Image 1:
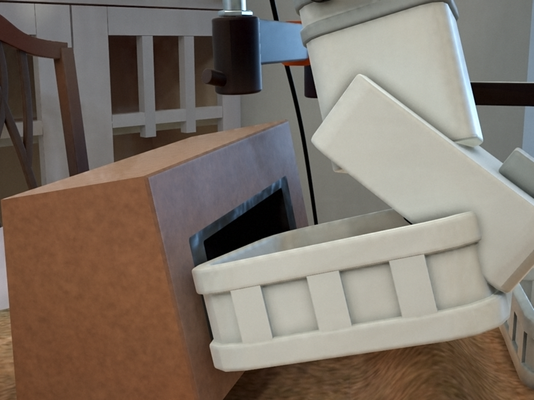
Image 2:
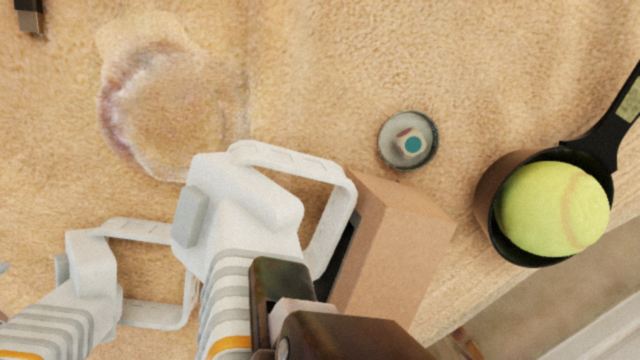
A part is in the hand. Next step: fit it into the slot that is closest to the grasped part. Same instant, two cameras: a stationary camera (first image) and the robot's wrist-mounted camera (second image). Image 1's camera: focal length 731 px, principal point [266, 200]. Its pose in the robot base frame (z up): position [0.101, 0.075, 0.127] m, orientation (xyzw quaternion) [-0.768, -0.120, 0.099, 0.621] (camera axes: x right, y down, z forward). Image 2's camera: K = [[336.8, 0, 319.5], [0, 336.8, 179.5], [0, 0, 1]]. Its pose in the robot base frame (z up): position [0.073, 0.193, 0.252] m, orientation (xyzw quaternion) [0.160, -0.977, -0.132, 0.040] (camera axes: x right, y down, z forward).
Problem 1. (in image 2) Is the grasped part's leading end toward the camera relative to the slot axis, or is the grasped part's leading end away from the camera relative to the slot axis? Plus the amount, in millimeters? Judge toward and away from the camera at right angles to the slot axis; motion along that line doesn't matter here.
8.4 mm toward
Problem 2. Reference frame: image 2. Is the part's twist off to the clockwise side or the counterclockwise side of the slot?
clockwise
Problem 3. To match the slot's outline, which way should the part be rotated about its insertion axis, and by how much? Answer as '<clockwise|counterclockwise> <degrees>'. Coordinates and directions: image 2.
counterclockwise 7.2
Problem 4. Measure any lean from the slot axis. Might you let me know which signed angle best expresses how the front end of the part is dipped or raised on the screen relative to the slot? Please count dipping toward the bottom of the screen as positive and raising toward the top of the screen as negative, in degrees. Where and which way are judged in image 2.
-2.0°
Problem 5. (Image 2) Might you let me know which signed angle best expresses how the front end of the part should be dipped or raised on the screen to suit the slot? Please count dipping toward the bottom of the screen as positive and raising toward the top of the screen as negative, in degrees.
+2.0°
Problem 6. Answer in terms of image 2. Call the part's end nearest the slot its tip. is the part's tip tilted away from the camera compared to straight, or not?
yes
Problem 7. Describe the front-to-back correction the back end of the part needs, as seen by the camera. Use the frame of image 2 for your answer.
Leaning away from the camera
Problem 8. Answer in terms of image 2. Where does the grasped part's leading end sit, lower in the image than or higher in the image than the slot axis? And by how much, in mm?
29.0 mm higher
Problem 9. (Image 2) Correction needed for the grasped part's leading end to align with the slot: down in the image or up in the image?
down
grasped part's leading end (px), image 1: [241, 294]
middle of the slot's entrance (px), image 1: [256, 252]
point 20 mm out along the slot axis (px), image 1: [313, 245]
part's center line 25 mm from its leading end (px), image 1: [320, 279]
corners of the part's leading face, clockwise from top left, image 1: [186, 269], [265, 236], [284, 313], [210, 369]
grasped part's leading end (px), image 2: [333, 226]
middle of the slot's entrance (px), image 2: [326, 271]
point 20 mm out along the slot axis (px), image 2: [297, 266]
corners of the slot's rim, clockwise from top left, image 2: [340, 208], [354, 228], [312, 337], [304, 307]
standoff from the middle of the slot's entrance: 4.2 mm
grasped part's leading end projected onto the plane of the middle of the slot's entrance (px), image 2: [339, 227]
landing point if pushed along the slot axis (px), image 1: [228, 295]
